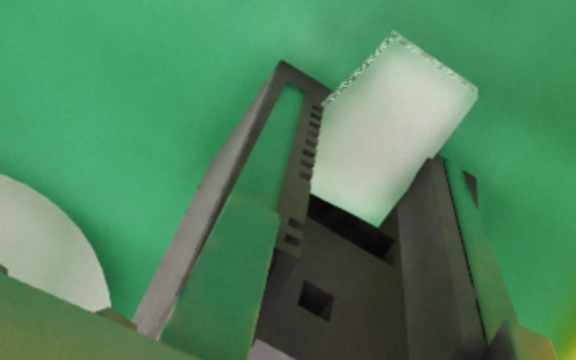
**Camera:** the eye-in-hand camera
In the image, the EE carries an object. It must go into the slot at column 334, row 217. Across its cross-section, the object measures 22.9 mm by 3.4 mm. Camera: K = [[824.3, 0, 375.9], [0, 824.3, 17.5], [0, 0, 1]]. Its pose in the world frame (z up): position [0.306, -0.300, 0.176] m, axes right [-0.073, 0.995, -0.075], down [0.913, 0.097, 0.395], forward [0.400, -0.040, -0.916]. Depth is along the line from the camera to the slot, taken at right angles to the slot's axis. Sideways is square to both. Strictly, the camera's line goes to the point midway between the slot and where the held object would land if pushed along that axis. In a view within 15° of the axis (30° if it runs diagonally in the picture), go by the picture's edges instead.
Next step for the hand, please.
Tilt the object's back end 3° to the left and 3° further from the camera, pivoting on its leading end. Twist it 7° clockwise, as seen from its back end. Shift the object 0.4 cm to the right and 1.0 cm further from the camera. Then guide it straight in.
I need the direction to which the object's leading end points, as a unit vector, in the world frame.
[0.85, -0.52, -0.06]
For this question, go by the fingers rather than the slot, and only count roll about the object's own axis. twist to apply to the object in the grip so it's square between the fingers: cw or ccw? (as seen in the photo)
cw
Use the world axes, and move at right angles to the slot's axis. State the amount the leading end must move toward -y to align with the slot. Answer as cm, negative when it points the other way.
-0.6
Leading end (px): (324, 194)
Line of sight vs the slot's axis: 56°
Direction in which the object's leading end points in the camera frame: [-0.57, 0.71, 0.42]
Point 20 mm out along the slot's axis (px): (390, 145)
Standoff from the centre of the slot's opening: 0.9 cm
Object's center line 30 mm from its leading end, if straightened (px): (418, 72)
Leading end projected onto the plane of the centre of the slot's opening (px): (297, 229)
